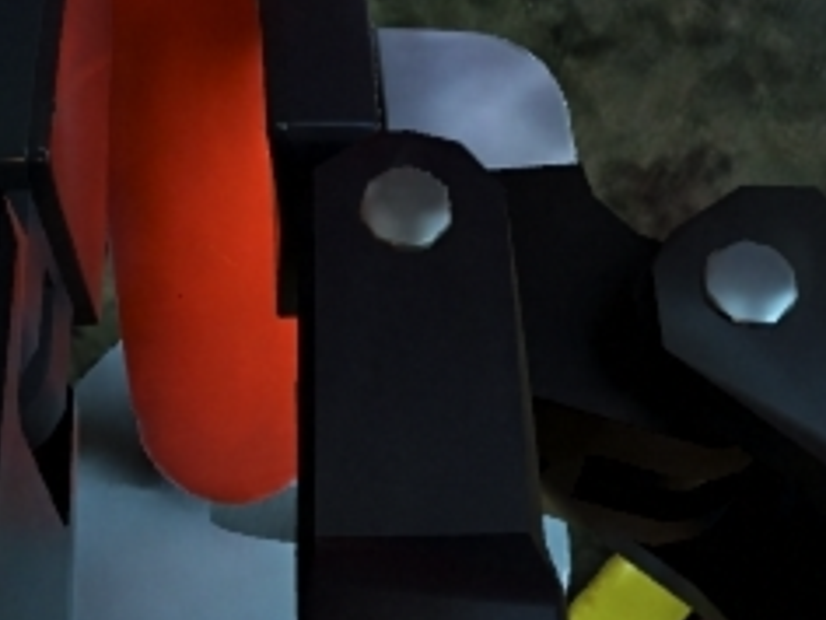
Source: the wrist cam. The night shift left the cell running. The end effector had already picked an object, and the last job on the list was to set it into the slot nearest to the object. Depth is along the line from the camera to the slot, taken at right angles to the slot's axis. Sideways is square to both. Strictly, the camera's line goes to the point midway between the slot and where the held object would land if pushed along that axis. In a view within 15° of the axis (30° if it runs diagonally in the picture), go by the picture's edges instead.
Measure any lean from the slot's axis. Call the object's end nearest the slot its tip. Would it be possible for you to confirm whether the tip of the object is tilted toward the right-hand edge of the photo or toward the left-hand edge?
It is tilted toward the right-hand edge.
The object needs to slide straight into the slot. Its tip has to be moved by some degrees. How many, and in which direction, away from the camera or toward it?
5 degrees, away from the camera.
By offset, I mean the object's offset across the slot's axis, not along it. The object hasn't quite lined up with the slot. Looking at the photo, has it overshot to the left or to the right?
It has overshot to the left.
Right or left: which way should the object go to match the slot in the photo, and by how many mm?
Right, 8 mm
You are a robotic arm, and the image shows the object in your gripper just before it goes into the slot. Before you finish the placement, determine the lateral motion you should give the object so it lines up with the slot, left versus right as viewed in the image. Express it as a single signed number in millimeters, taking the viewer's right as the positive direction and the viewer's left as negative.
+8 mm
